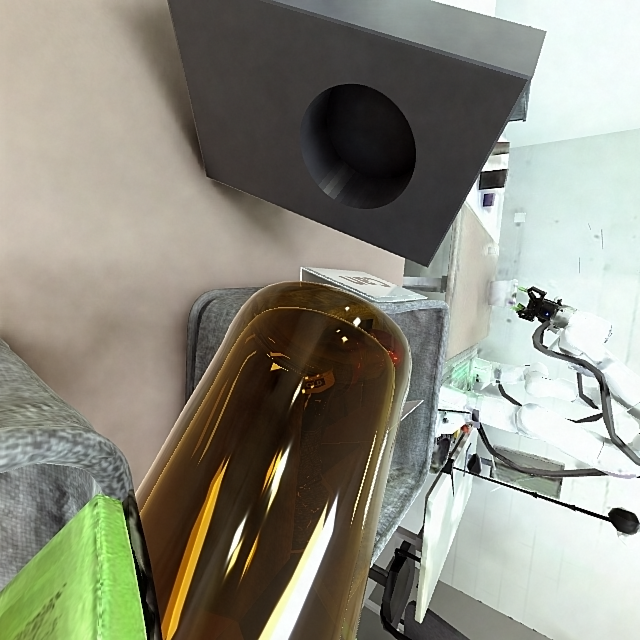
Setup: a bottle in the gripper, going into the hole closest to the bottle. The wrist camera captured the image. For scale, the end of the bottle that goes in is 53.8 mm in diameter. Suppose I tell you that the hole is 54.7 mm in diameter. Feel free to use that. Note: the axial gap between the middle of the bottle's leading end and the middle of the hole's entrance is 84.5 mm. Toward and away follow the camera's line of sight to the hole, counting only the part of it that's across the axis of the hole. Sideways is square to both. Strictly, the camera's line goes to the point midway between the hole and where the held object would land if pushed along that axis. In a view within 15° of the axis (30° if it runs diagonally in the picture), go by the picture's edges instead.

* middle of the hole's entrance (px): (354, 154)
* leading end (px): (329, 330)
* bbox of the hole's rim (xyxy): [299, 83, 415, 208]
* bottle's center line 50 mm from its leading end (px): (263, 503)
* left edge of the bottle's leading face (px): (259, 293)
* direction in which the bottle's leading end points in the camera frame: [0.33, -0.79, 0.52]
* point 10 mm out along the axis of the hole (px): (345, 166)
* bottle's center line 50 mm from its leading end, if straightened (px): (239, 492)
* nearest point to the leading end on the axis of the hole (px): (250, 285)
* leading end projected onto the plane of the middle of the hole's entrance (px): (410, 186)
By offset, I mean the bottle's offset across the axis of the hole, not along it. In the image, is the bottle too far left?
No
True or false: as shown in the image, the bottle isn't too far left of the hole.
True
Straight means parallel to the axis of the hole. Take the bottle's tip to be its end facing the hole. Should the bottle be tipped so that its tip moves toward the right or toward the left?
Its tip should move toward the right.
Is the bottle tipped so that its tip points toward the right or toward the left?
Its tip points toward the left.
